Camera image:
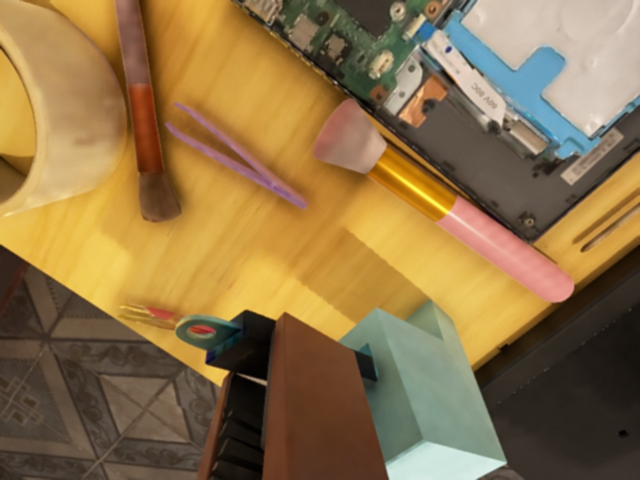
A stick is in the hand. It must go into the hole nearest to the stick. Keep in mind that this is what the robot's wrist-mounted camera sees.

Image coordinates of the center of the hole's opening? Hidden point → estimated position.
x=351, y=375

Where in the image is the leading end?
x=358, y=379

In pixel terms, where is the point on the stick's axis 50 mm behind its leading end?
x=237, y=339

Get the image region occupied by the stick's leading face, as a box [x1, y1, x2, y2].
[339, 357, 379, 402]

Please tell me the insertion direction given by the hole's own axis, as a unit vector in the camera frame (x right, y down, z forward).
[0.76, 0.43, 0.48]

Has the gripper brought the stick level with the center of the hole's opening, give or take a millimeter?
Yes

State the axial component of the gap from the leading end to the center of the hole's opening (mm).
0 mm

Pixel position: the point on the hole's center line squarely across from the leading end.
x=350, y=375

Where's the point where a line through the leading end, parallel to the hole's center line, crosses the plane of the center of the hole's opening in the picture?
x=358, y=380

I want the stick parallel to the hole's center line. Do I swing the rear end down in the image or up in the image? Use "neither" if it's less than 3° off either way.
neither

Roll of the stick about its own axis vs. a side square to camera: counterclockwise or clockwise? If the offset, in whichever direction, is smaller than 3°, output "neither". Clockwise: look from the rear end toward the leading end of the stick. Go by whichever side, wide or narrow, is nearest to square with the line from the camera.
Counterclockwise

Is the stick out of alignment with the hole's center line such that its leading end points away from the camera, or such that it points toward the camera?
Away

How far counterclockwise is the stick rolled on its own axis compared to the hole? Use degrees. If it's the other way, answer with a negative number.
-7

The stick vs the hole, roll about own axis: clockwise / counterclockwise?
Clockwise

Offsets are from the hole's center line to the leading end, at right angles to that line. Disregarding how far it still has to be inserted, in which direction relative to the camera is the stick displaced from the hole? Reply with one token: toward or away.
toward

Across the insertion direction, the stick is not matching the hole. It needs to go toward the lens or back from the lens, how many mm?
Back from the lens, 4 mm.

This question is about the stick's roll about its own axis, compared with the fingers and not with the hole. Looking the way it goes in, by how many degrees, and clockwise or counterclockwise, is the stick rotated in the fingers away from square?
It's rotated 11° clockwise away from square.

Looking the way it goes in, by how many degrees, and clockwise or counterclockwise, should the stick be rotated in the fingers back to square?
It should be rotated 11° counterclockwise back to square.
